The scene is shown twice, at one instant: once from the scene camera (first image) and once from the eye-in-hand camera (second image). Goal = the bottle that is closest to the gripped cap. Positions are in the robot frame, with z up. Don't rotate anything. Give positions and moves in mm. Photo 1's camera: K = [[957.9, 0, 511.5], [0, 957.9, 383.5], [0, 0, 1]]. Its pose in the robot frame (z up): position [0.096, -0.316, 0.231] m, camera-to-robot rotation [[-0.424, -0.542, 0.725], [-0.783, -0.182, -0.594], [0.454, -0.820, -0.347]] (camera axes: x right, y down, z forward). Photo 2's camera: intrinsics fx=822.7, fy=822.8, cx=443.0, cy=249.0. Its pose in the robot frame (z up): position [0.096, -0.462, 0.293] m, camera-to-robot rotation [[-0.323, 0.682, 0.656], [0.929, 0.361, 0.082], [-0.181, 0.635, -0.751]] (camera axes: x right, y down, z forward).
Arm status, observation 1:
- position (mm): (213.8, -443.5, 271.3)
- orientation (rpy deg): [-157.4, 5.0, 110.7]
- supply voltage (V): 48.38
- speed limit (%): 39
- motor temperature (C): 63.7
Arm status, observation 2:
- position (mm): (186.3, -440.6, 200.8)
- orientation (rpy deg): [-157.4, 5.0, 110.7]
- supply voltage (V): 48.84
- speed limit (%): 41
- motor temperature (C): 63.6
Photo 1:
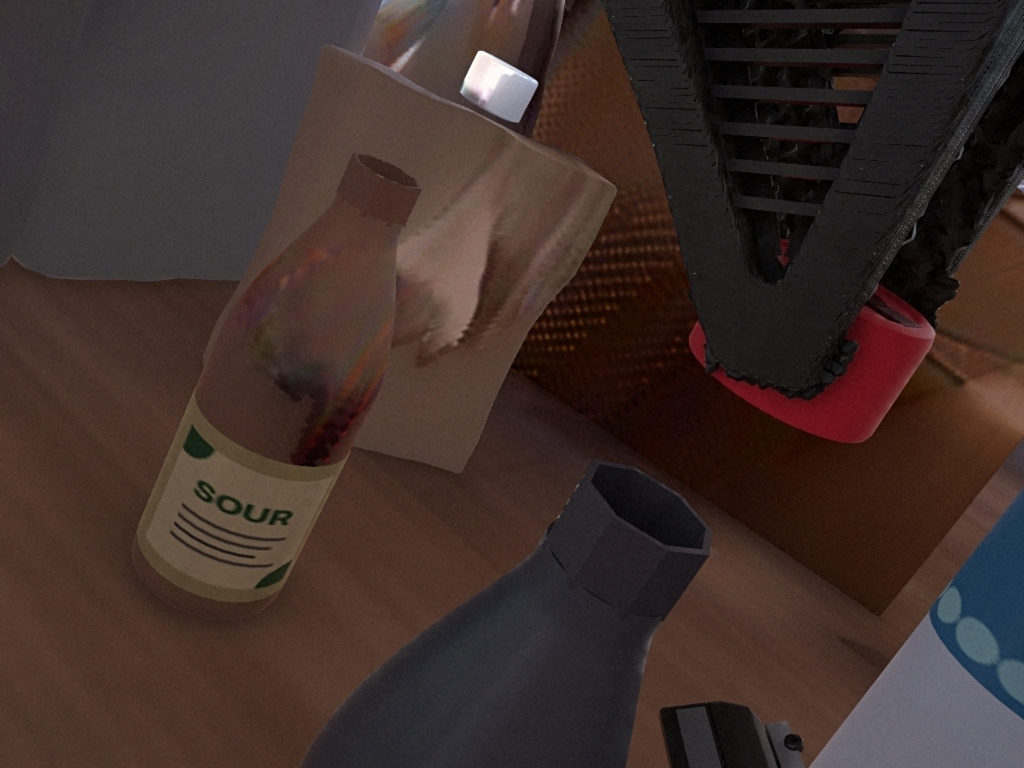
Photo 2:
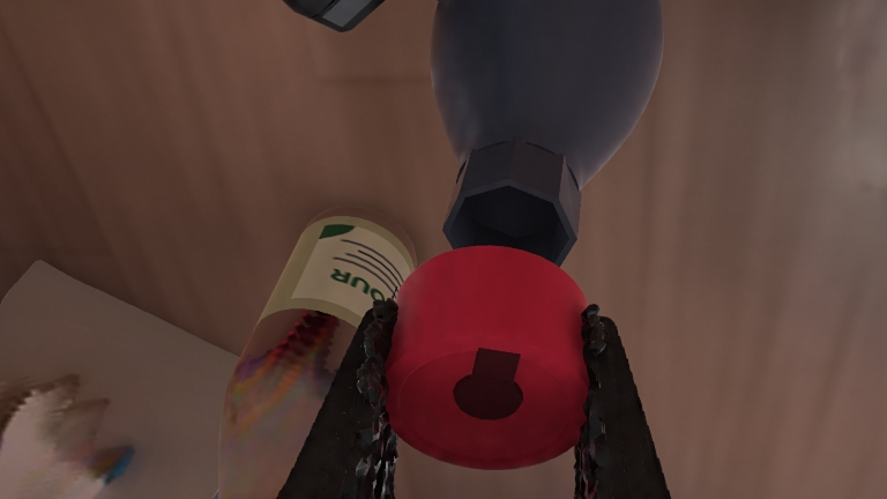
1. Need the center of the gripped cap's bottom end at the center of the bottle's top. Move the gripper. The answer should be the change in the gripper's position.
(7.0, 1.9, -30.7)

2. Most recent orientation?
[-157.4, 5.0, 110.7]

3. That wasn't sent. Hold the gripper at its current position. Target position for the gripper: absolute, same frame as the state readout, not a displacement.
(186.3, -440.6, 200.8)
